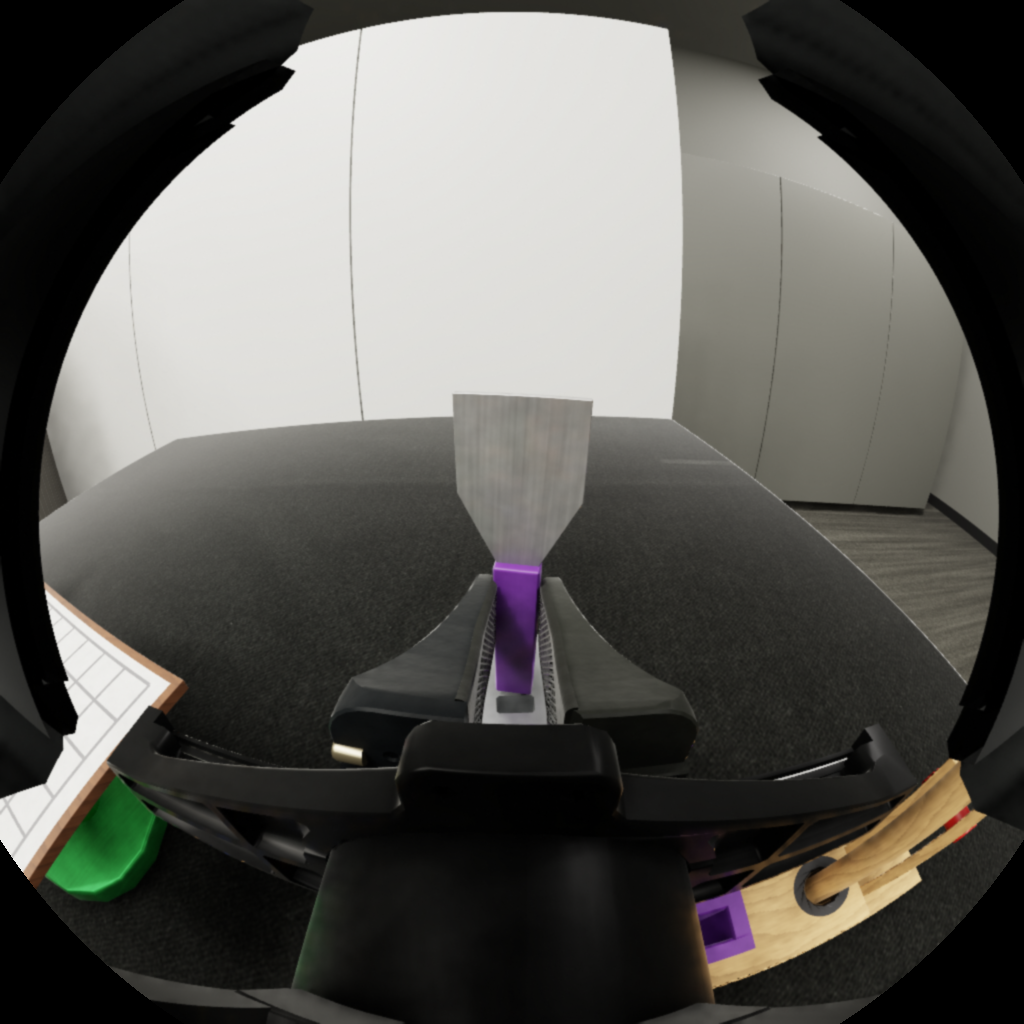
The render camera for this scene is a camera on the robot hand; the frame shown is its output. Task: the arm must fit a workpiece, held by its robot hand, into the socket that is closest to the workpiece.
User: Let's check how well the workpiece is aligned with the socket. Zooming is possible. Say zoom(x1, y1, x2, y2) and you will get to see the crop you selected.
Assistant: zoom(440, 600, 620, 780)
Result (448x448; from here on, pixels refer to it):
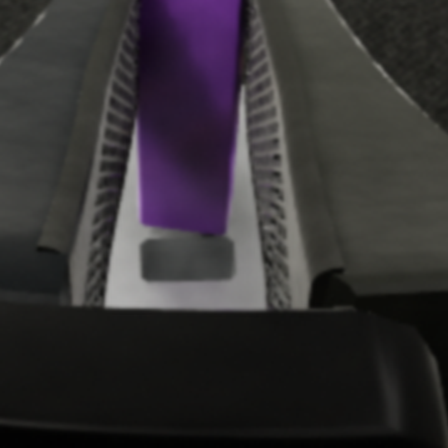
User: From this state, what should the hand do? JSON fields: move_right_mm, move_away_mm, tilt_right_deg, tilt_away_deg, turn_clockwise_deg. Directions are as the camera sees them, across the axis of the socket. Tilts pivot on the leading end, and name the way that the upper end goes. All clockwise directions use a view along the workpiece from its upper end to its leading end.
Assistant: {"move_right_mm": 0.3, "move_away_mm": -7.6, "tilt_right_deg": -1, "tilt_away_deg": 4, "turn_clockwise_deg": -10}
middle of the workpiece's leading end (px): x=185, y=213
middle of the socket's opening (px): x=187, y=259
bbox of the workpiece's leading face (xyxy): [137, 188, 232, 239]
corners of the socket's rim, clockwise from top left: x=140, y=238, x=233, y=236, x=237, y=279, x=140, y=282
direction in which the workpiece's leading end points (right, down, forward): [-0.01, 0.86, 0.51]
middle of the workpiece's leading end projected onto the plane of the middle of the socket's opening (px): x=185, y=221
